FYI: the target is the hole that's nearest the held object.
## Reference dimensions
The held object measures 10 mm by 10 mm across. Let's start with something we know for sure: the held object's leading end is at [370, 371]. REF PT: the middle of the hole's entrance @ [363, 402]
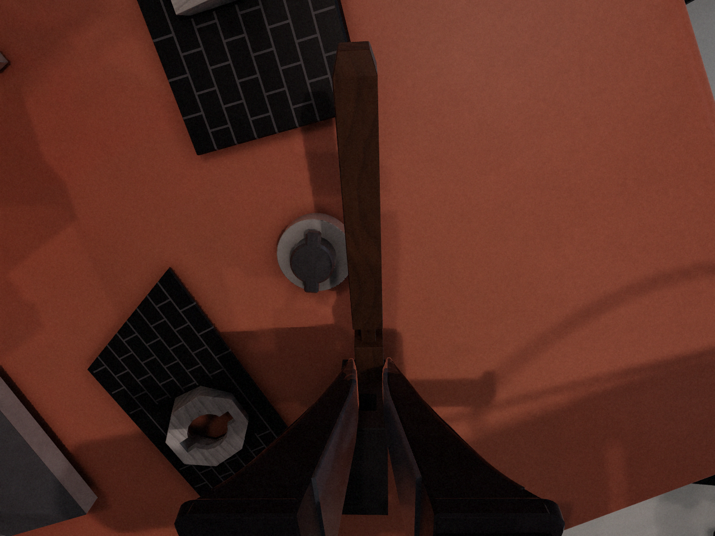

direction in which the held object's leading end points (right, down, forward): [0.05, 0.77, 0.64]
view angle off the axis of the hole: 52°
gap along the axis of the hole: 21.6 mm
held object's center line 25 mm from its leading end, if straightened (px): [369, 312]
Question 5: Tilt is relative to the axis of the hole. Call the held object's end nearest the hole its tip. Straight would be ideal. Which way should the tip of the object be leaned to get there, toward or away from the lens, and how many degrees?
Toward the lens, 18°
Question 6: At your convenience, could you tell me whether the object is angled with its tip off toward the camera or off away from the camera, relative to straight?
Away
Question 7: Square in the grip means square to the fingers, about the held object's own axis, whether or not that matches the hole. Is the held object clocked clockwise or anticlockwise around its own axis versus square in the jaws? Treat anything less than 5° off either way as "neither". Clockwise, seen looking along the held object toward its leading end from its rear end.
neither
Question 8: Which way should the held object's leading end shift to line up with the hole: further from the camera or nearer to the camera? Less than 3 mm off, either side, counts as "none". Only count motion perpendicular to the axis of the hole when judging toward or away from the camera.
further
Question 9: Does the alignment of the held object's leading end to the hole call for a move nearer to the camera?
no
